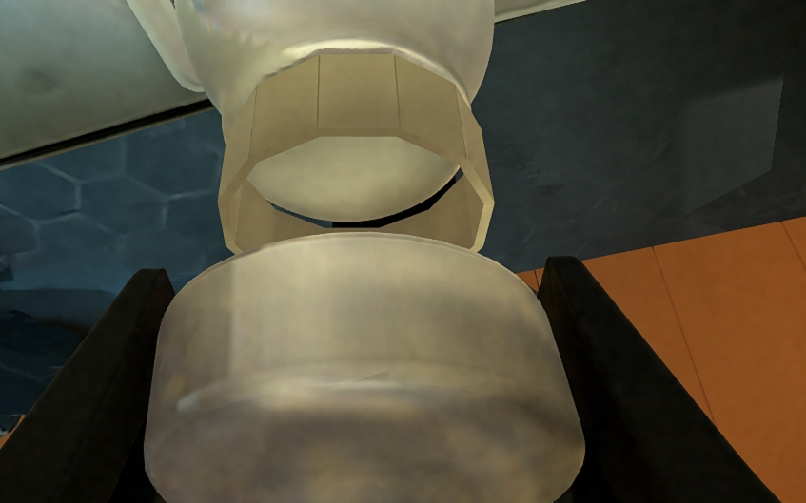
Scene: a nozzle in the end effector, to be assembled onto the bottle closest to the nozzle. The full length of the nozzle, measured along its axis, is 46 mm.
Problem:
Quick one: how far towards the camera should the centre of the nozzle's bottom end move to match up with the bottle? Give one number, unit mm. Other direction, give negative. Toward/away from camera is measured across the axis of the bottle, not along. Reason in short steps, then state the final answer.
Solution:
Leading end at [352, 340], bottle at [355, 225]
Gap along the axis ≈ 22.2 mm
Pushed straight on, it lands at [350, 195]
Its miss has a component of 29.2 px closer to the camera
Scale that way ≈ 4.59 px/mm
Offset = 29.2 / 4.59 = 6.4 mm
Answer: -6.4
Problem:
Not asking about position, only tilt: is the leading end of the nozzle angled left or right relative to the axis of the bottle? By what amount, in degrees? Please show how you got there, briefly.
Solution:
Leading end at [352, 340]
10 mm back along its center line: [352, 422]
If it were straight, that would be at [353, 423]
The difference has a component of 1.3 px left
At about 9.36 px/mm, that's 1.3 / 9.36 = 0.1 mm
Its tail end leans asin(0.1 / 10) = 1° that way, so its leading end points right
Answer: Right, 1°
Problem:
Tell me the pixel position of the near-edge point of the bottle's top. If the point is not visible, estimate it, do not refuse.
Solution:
[354, 125]
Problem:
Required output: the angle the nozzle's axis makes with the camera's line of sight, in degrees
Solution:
60°
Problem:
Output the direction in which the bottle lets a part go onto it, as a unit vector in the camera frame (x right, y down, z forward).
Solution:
[0.00, -0.76, 0.65]
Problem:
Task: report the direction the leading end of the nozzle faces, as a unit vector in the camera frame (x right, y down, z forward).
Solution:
[0.02, -0.75, 0.66]
